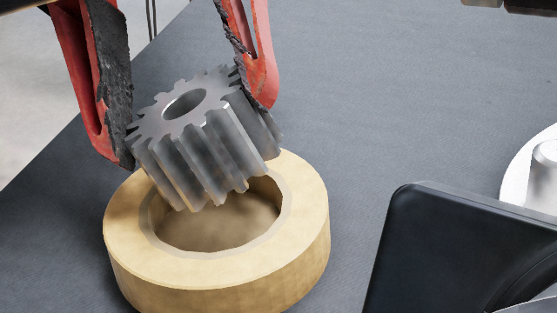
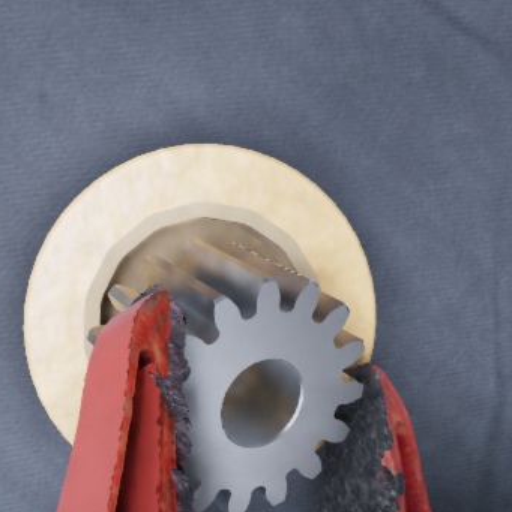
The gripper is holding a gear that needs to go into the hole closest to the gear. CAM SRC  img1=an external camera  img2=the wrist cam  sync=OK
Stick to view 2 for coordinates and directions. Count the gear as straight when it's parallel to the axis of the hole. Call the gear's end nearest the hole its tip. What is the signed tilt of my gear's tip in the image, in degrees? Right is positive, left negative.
-18°
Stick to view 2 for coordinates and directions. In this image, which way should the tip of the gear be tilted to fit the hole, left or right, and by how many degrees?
Right, 18 degrees
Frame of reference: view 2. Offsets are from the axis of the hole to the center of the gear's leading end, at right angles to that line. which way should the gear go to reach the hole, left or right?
right
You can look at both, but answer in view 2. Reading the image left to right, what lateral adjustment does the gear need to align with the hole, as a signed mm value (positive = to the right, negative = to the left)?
+5.5 mm
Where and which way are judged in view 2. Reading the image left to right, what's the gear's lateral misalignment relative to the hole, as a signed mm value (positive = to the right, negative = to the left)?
-5.5 mm
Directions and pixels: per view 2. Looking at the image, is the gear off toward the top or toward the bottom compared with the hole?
It's off toward the bottom of the image.
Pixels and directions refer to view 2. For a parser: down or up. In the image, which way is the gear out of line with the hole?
down
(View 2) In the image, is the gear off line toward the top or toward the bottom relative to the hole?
Toward the bottom
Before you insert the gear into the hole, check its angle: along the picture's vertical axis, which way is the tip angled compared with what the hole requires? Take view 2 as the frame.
Up
